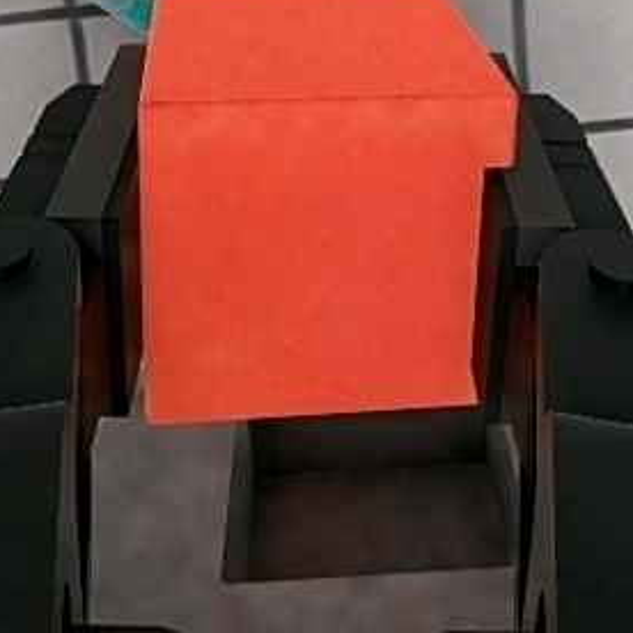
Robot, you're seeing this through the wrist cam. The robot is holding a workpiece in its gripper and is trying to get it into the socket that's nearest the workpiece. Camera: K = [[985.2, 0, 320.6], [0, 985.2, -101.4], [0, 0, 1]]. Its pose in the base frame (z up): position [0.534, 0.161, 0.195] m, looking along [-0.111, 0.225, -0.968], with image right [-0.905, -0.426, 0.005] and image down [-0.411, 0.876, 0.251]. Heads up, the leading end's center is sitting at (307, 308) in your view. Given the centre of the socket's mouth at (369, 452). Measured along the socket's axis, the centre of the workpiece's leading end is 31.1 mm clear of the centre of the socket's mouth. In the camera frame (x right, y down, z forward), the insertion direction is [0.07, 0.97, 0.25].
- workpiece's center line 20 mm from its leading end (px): (311, 153)
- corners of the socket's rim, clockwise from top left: (241, 365), (485, 350), (536, 565), (219, 584)
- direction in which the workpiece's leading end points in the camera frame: [-0.02, 0.97, 0.23]
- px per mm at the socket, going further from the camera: 5.9
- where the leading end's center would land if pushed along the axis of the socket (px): (325, 521)
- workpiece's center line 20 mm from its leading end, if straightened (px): (294, 155)
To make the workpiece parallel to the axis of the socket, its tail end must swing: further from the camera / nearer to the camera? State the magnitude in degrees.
1° nearer
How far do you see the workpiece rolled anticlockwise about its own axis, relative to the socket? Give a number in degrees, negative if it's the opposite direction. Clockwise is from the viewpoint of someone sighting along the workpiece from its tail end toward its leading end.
6
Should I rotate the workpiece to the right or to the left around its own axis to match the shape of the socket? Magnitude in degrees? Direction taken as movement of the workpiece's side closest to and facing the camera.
6° left
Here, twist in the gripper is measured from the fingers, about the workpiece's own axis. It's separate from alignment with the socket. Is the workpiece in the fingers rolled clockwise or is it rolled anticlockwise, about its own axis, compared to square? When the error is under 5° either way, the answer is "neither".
anticlockwise
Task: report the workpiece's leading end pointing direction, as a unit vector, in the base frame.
[-0.41, 0.91, 0.02]
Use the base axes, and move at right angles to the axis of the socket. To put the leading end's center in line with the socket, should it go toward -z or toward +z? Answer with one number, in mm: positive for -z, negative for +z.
10.5
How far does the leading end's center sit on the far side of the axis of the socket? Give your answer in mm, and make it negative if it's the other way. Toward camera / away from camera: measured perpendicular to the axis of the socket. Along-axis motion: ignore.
-10.3
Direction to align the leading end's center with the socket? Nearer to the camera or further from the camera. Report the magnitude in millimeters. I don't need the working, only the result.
10.3 mm further
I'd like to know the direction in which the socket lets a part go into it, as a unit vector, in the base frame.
[-0.49, 0.87, 0.00]
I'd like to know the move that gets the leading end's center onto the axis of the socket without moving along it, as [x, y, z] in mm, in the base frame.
[-5.3, -3.0, -10.5]
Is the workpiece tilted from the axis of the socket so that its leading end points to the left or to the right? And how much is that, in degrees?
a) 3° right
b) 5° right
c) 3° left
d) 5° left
d
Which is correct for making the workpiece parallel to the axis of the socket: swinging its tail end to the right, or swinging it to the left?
left
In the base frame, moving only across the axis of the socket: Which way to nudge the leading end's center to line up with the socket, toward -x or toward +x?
-x
